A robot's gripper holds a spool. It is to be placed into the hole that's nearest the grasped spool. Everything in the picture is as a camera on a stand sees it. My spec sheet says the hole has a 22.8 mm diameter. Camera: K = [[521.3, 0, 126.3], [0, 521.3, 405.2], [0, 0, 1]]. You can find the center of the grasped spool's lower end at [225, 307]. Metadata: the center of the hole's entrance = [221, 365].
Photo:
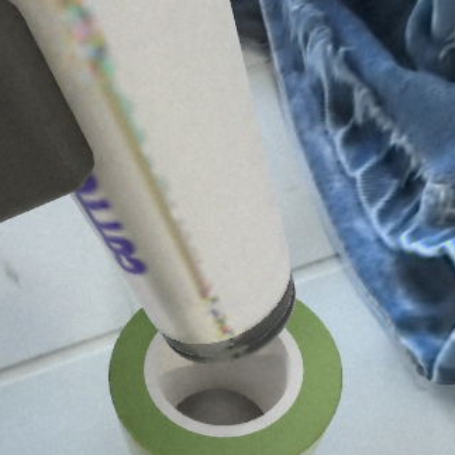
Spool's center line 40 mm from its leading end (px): [102, 21]
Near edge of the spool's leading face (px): [221, 365]
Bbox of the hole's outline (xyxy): [155, 311, 290, 425]
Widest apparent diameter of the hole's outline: 135 px
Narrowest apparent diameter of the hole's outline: 114 px
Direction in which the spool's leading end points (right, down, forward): [0.41, 0.45, 0.80]
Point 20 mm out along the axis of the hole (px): [226, 289]
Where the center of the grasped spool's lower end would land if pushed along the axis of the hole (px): [221, 364]
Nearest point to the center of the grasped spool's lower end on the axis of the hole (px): [225, 308]
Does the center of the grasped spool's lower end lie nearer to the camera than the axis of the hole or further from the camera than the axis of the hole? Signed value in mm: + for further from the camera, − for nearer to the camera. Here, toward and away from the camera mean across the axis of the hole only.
0
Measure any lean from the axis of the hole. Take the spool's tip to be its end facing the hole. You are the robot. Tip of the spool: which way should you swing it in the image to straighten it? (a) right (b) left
b
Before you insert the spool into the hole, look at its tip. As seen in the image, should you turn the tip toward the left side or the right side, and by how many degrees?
The left side, 17 degrees
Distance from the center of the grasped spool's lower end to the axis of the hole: 0 mm
